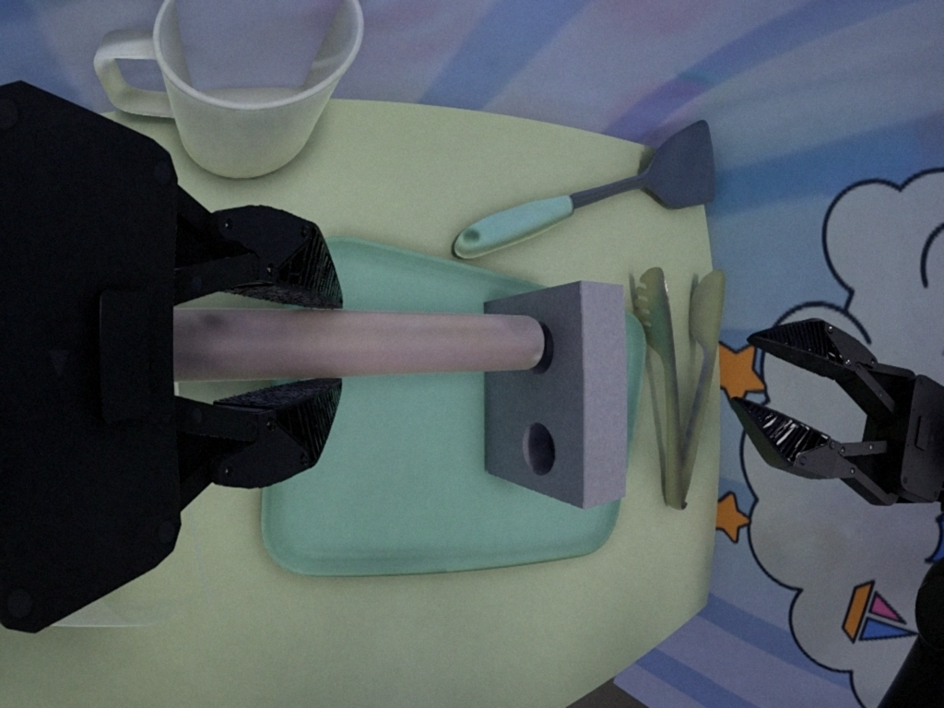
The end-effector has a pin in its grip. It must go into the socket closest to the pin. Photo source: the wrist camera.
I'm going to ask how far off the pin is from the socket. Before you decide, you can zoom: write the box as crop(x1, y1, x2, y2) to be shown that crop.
crop(320, 210, 610, 500)
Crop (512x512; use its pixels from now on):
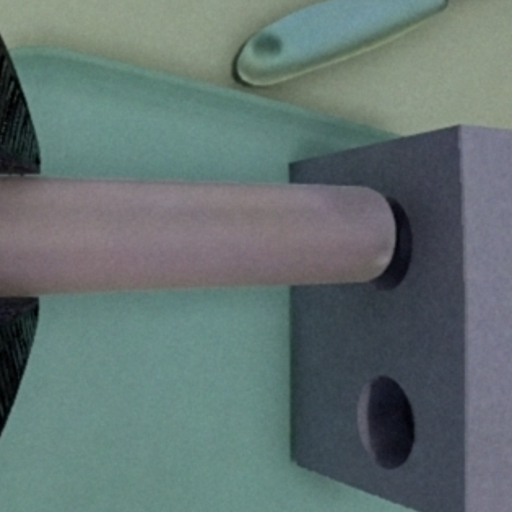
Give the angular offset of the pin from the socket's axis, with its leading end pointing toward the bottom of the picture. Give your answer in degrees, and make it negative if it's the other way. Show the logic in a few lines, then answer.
Leading end at (367, 234)
50 mm back along its center line: (231, 234)
If it were straight, that would be at (226, 236)
The difference has a component of 1.3 px toward the top of the picture
At about 3.5 px/mm, that's 1.3 / 3.5 = 0.4 mm
Its tail end leans asin(0.4 / 50) = 0° that way
Final answer: 0
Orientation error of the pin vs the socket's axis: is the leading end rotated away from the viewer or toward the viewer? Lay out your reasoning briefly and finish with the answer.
If it were straight, the pin would be seen about 54° from end-on
It's seen about 50° from end-on
Its tail end leans 54 - 50 = 4° toward the viewer, so its leading end points away from the viewer
Final answer: Away
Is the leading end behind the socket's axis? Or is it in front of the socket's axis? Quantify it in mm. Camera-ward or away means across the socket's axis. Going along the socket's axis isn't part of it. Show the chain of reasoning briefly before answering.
Leading end at (367, 234), socket at (381, 243)
Gap along the axis ≈ 13.7 mm
Pushed straight in, it lands at (401, 234)
Its miss has a component of 20.0 px toward the viewer
Scale that way ≈ 1.81 px/mm
Offset = 20.0 / 1.81 = 11.0 mm
Final answer: 11.0 mm in front
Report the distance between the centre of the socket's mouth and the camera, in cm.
27.5 cm
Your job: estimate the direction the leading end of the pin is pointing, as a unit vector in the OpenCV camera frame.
[0.84, -0.02, 0.54]
